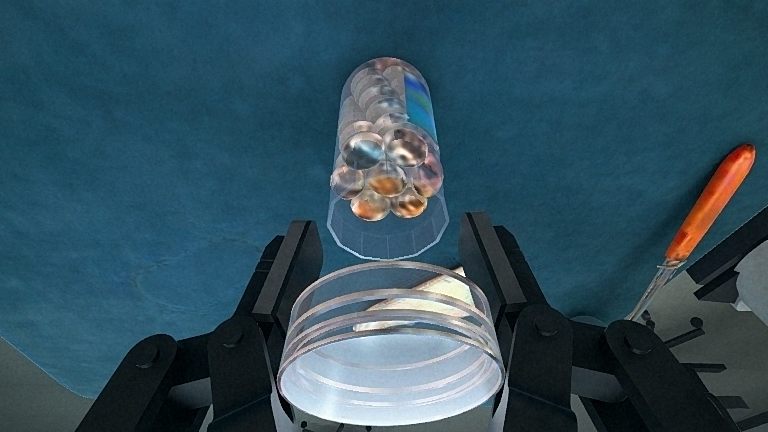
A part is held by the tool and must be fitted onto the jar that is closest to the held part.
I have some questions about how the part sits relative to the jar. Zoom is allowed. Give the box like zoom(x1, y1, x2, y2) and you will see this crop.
zoom(150, 12, 570, 432)
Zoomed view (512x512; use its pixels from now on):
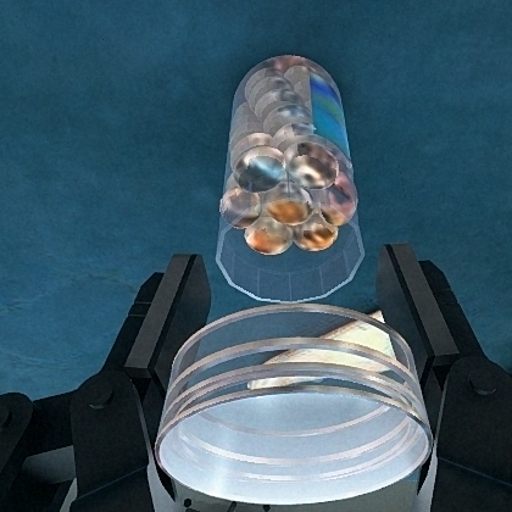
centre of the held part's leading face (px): [293, 379]
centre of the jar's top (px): [290, 257]
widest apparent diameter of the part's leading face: 242 px
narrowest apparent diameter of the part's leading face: 130 px
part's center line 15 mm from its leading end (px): [296, 445]
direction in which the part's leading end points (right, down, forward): [-0.02, -0.67, 0.74]
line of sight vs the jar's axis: 45.4°
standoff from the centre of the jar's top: 48 mm
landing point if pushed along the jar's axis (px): [286, 237]
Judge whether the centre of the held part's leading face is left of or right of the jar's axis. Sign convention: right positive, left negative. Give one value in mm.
-1
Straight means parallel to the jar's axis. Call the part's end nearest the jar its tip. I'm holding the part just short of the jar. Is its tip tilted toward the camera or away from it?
Away from the camera.
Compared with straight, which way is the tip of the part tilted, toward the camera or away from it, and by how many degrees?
Away from the camera, 1.8°
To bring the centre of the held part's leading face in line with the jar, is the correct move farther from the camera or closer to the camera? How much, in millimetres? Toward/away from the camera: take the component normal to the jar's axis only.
farther, 9 mm
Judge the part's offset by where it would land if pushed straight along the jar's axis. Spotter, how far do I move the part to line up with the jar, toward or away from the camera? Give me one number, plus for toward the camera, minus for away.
-9 mm
